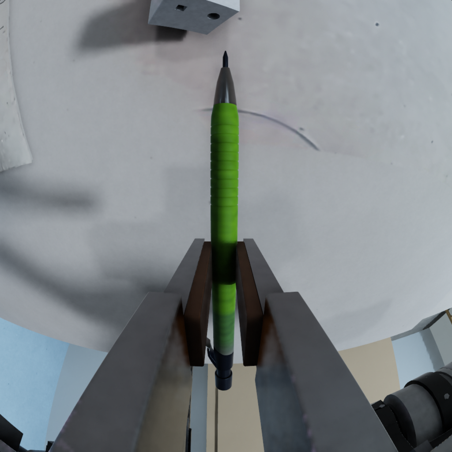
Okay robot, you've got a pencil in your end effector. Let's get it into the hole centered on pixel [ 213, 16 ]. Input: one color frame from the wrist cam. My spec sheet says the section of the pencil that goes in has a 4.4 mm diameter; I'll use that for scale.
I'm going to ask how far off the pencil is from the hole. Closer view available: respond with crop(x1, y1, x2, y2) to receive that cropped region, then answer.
crop(170, 0, 300, 130)
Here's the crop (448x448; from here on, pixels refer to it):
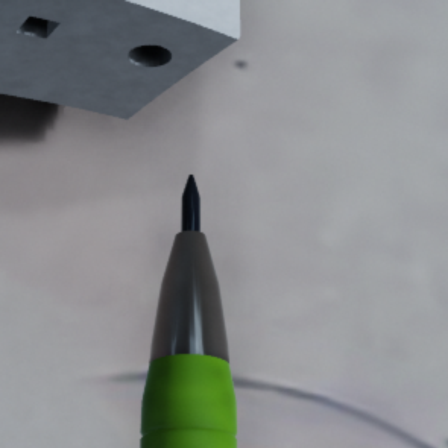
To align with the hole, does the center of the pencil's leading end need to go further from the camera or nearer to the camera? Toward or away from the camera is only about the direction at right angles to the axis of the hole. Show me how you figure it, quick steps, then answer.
Leading end at x=191, y=175, hole at x=149, y=56
Gap along the axis ≈ 18.4 mm
Pushed straight in, it lands at x=192, y=47
Its miss has a component of 8.6 px nearer to the camera
Scale that way ≈ 4.45 px/mm
Offset = 8.6 / 4.45 = 1.9 mm
So: Further
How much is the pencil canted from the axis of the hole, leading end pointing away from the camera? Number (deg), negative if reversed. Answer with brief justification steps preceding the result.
Leading end at x=191, y=175
20 mm back along its center line: x=188, y=338
If it were straight, that would be at x=189, y=342
The difference has a component of 3.7 px nearer to the camera
At about 2.24 px/mm, that's 3.7 / 2.24 = 1.7 mm
Its back end leans asin(1.7 / 20) = 5° that way, so its leading end points further from the camera
So: 5
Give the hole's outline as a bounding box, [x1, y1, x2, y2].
[127, 45, 171, 67]
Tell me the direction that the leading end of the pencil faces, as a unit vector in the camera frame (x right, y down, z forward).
[0.01, -0.97, -0.25]
